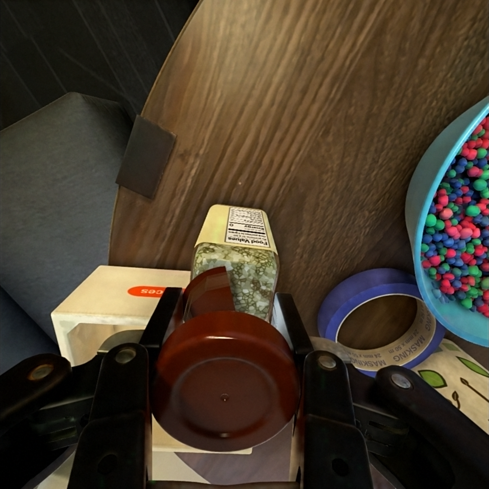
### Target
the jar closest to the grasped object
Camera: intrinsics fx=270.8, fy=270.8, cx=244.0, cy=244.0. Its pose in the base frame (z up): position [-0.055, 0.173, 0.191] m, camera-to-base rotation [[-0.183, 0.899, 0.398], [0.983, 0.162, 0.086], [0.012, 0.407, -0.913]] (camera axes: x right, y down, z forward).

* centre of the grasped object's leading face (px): (225, 368)
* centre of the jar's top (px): (229, 323)
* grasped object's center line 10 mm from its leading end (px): (224, 393)
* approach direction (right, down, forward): [-0.01, -0.41, 0.91]
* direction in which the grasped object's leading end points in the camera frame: [-0.04, -0.31, 0.95]
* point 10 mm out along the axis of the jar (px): (228, 341)
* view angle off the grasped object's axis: 43°
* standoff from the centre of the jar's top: 22.4 mm
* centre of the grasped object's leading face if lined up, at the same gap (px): (227, 369)
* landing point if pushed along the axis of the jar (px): (228, 323)
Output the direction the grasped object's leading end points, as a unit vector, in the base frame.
[0.11, 0.00, -0.99]
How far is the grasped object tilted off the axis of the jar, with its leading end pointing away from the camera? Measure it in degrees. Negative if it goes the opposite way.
6
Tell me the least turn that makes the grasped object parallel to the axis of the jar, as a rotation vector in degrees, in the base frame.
[0, 6, 0]
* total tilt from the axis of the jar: 6°
